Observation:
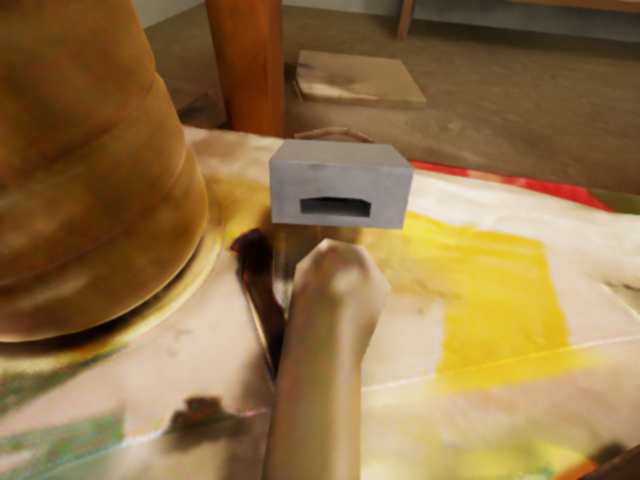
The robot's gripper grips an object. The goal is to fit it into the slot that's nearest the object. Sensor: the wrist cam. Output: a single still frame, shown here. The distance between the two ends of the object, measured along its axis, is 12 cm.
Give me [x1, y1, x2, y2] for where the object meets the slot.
[200, 120, 560, 480]
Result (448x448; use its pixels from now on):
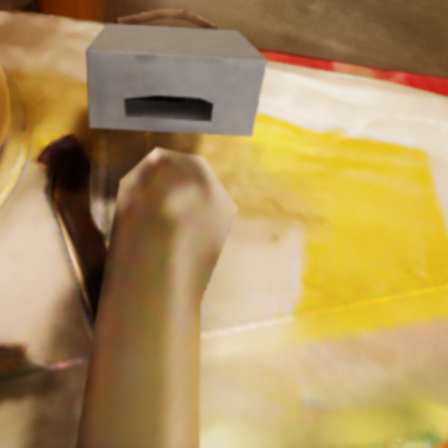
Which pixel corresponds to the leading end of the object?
[176, 153]
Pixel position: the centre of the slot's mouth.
[168, 107]
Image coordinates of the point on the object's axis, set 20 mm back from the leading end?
[173, 271]
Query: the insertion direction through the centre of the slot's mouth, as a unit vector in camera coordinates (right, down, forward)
[0.03, -0.47, 0.88]
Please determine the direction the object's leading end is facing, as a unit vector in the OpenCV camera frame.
[0.07, -0.73, 0.68]
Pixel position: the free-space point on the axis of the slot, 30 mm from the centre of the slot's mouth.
[172, 183]
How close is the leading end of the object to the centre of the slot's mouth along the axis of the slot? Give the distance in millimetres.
22.5 mm
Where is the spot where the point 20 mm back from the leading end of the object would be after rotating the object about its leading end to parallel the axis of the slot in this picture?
[183, 237]
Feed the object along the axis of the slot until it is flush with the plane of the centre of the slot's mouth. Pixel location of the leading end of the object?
[172, 104]
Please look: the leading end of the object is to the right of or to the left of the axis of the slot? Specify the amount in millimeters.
0.9 mm right
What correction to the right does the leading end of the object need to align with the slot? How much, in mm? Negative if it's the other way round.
-0.9
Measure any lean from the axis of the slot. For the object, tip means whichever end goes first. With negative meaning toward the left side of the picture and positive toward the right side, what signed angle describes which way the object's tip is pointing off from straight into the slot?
+4°
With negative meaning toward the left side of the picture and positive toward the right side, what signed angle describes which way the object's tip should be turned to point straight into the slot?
-4°
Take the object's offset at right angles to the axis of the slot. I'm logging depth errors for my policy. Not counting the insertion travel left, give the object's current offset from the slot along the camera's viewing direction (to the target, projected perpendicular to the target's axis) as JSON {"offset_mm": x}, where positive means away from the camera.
{"offset_mm": -0.8}
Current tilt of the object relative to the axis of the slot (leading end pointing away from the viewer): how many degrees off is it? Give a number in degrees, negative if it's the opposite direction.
-19
